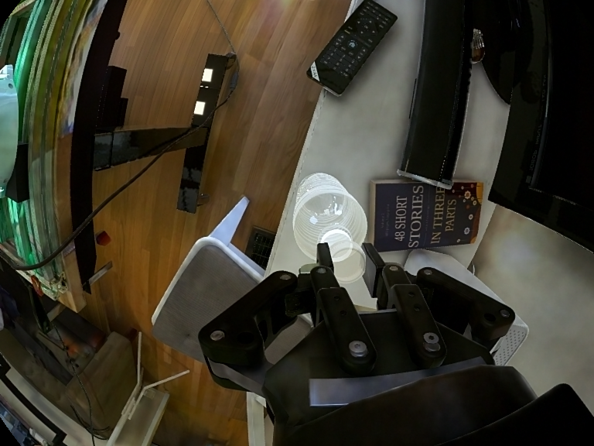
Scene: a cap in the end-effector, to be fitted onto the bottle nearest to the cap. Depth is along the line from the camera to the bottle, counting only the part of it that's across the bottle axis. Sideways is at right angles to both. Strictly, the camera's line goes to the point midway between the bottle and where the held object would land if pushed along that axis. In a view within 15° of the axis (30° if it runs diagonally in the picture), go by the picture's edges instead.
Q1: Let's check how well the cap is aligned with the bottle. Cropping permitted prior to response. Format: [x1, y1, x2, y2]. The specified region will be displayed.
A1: [310, 200, 410, 300]
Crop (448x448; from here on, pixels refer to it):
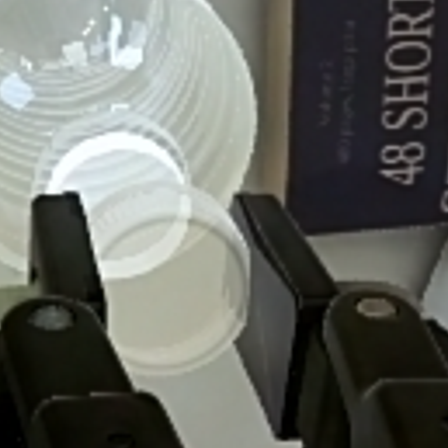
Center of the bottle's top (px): (120, 215)
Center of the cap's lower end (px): (154, 267)
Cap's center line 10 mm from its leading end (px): (165, 292)
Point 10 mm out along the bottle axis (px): (128, 243)
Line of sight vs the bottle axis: 25 deg
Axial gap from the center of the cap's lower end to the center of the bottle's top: 3.4 mm
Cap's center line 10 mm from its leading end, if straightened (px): (164, 298)
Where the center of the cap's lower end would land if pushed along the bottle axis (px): (150, 257)
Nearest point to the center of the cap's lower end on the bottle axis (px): (123, 224)
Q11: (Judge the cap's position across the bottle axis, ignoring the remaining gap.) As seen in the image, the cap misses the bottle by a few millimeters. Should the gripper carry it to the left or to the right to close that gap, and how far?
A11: To the left, 2.5 mm
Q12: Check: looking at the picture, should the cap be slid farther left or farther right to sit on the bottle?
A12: Farther left
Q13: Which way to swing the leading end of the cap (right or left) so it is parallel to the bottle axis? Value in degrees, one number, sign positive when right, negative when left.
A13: 3
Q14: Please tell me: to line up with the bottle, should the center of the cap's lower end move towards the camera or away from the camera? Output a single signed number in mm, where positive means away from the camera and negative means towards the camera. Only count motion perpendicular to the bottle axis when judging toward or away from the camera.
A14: -8.6
